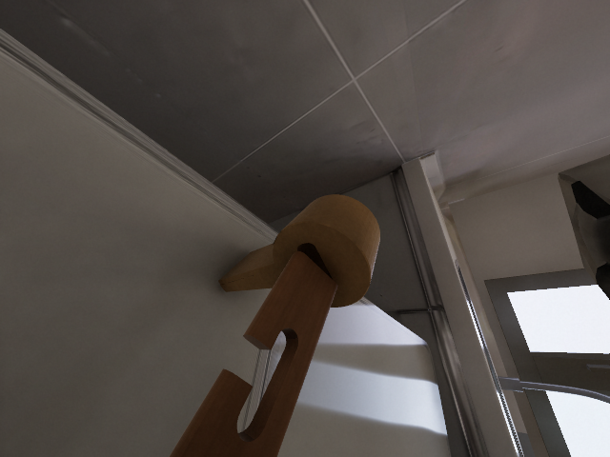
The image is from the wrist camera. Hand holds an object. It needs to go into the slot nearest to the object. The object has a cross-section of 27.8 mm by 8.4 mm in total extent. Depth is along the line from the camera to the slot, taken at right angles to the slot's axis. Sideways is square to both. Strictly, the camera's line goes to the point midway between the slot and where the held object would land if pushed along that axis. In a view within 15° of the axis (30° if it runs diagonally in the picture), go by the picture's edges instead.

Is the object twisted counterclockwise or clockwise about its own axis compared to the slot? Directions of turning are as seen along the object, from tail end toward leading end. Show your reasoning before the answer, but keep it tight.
Across its leading end, its midline runs from (295, 252) to (334, 288)
Matched to the slot, that would run from (300, 250) to (329, 289)
So it's rolled about 14° counterclockwise
Final answer: Counterclockwise
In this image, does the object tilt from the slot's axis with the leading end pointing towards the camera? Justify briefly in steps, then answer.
If it were straight, the object would be seen about 44° from end-on
It's seen about 56° from end-on
Its tail end leans 56 - 44 = 12° away from the camera, so its leading end points towards the camera
Final answer: Yes
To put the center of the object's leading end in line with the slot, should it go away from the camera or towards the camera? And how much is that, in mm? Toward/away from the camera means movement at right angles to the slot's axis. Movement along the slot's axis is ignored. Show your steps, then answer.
Leading end at (315, 271), slot at (316, 268)
Gap along the axis ≈ 3.8 mm
Pushed straight in, it lands at (318, 266)
Its miss has a component of 2.5 px towards the camera
Scale that way ≈ 1.46 px/mm
Offset = 2.5 / 1.46 = 1.7 mm
Final answer: Away, 1.7 mm
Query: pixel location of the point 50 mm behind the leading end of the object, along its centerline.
(260, 386)
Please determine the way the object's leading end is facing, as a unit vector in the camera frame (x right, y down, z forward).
[0.39, -0.62, 0.68]
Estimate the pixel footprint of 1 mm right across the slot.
2.0
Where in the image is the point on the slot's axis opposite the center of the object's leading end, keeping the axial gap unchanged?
(314, 273)
